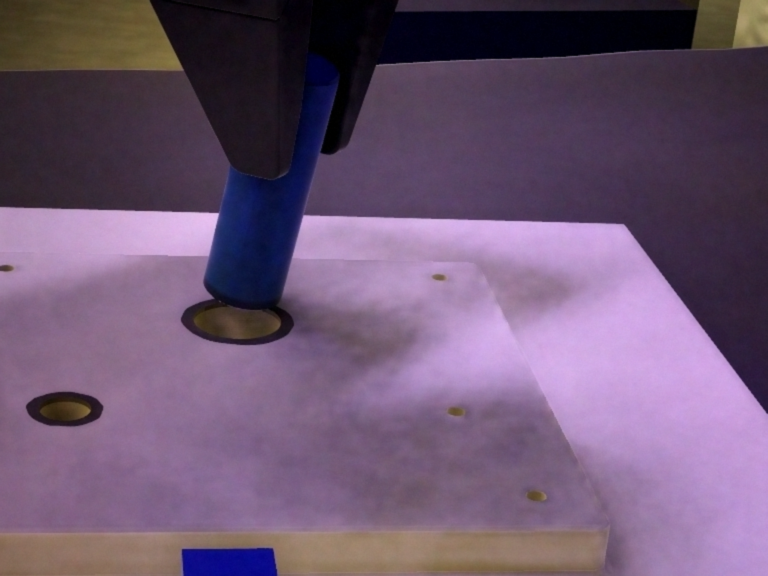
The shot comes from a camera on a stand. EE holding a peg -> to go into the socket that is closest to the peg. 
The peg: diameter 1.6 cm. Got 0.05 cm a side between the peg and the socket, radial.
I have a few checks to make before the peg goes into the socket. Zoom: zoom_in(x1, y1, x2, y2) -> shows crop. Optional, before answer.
zoom_in(120, 140, 370, 390)
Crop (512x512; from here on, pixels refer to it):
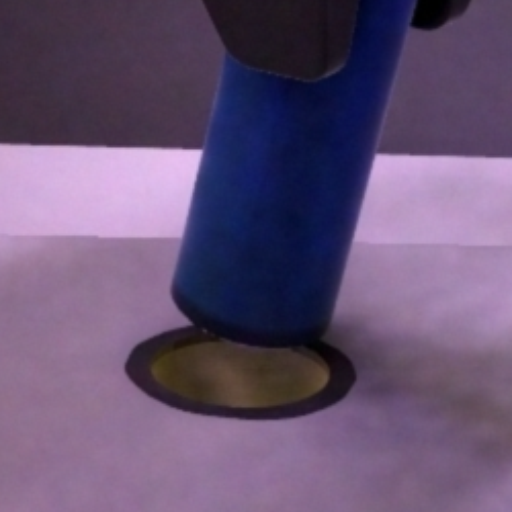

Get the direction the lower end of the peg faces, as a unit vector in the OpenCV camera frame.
[-0.25, 0.84, 0.48]

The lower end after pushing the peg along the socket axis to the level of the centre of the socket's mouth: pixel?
(248, 334)

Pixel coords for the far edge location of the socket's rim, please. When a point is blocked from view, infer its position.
(242, 332)

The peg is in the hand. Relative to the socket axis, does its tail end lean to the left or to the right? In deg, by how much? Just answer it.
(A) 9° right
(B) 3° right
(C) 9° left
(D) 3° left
A

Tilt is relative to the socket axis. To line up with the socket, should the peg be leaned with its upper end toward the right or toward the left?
Its upper end should be leaned toward the left.

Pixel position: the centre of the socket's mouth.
(240, 369)

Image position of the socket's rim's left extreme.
(149, 364)

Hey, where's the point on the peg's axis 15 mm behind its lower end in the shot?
(283, 175)

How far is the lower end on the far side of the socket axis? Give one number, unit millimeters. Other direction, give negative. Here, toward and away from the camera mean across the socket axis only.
8.1

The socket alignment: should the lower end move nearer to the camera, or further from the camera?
nearer

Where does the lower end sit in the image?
(250, 307)

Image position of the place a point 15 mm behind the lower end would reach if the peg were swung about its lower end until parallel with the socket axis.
(258, 163)

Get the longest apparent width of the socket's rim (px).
178

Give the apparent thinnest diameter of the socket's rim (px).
74

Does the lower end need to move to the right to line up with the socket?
no

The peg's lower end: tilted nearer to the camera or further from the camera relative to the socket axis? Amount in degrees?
7° further

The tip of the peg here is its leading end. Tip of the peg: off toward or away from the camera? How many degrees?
Away, 7°

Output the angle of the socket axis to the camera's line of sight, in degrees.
65

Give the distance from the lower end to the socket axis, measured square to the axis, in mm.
8.1
